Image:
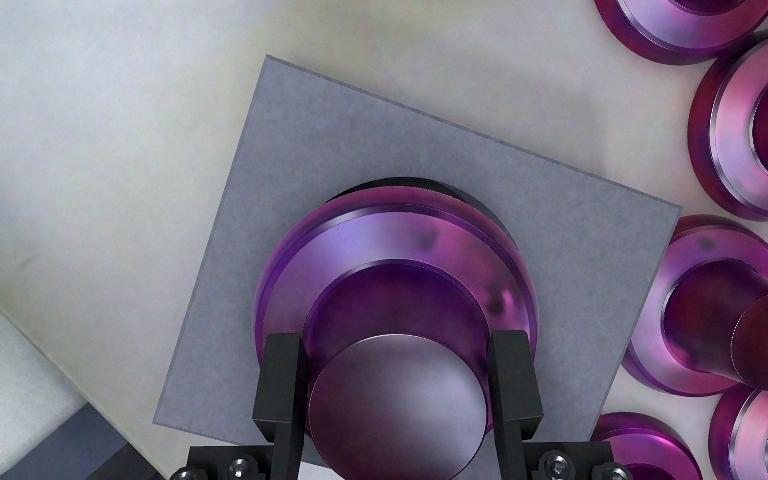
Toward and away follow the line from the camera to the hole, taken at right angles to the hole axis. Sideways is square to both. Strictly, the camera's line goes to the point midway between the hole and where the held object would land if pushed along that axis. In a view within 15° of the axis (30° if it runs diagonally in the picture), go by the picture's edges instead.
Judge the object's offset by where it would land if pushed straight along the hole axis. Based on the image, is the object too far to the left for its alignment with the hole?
Yes
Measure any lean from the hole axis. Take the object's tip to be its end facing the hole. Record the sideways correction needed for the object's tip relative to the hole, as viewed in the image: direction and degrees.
Left, 8°
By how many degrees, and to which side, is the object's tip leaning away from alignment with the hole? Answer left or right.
8 degrees, right
